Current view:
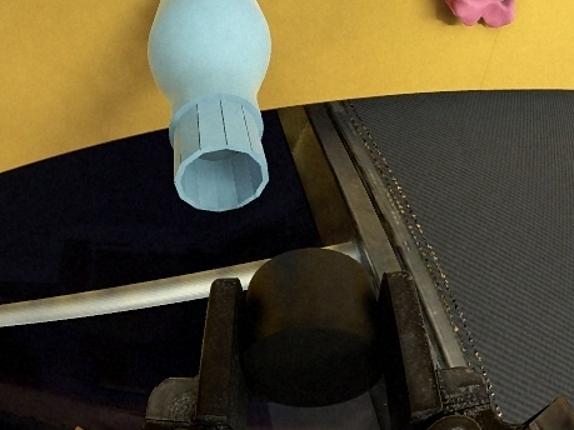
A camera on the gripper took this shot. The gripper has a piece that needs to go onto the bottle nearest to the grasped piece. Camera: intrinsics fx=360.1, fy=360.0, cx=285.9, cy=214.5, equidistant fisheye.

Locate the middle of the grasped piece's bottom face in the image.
(310, 298)

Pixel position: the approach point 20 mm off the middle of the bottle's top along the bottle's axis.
(229, 229)

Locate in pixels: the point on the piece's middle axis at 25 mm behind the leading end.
(313, 368)

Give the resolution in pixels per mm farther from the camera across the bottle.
2.1

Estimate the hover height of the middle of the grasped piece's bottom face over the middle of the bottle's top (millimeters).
42 mm

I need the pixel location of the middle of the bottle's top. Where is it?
(222, 181)

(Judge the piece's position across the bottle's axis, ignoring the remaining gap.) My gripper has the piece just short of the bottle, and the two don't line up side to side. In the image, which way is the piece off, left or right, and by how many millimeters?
Right, 19 mm

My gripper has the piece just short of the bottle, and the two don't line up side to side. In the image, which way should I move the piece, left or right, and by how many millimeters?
Left, 19 mm

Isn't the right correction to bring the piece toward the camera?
Yes

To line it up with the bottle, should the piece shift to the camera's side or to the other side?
the camera's side

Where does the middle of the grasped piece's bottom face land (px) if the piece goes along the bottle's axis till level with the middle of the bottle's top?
(280, 192)

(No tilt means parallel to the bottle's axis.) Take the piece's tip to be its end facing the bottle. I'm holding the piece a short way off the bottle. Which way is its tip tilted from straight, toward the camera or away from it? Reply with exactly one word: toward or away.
away

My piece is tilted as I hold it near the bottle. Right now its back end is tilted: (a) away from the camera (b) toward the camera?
b

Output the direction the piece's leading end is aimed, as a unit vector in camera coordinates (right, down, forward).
[0.02, -0.51, 0.86]
